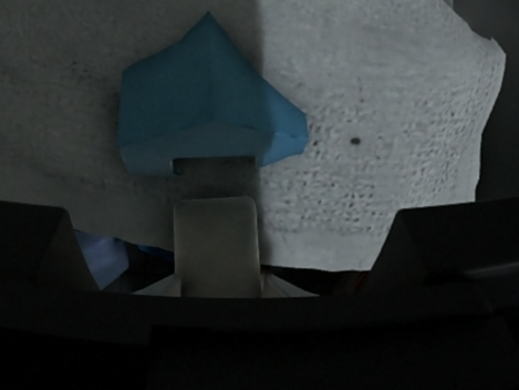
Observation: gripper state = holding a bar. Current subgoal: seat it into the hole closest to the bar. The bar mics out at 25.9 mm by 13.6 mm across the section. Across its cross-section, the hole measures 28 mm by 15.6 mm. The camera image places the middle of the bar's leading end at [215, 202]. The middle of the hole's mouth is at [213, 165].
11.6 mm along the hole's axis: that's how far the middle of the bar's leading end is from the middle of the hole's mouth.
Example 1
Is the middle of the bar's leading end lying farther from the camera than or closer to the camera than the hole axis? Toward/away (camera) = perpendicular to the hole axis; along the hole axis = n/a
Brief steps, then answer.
Leading end at [215, 202], hole at [213, 165]
Gap along the axis ≈ 11.6 mm
Pushed straight in, it lands at [213, 169]
Its miss has a component of 3.7 px farther from the camera
Scale that way ≈ 1.1 px/mm
Offset = 3.7 / 1.1 = 3.4 mm
Final answer: farther
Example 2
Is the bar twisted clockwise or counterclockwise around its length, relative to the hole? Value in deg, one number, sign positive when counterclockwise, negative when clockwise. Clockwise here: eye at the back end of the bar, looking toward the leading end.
7
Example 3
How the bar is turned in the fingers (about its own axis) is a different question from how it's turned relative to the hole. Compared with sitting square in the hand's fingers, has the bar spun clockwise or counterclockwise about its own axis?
counterclockwise
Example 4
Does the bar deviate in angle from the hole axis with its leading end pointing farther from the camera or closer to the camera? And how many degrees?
0°
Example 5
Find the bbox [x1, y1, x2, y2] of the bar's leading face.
[174, 193, 254, 210]
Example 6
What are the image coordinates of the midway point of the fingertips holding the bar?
[219, 285]
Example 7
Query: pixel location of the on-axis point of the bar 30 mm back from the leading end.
[219, 292]
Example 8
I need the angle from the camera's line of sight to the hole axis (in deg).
68°
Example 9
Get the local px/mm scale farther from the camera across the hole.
1.1
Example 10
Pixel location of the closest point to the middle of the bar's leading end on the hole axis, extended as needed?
[215, 199]
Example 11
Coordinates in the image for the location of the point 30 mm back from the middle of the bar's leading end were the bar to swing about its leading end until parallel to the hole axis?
[219, 292]
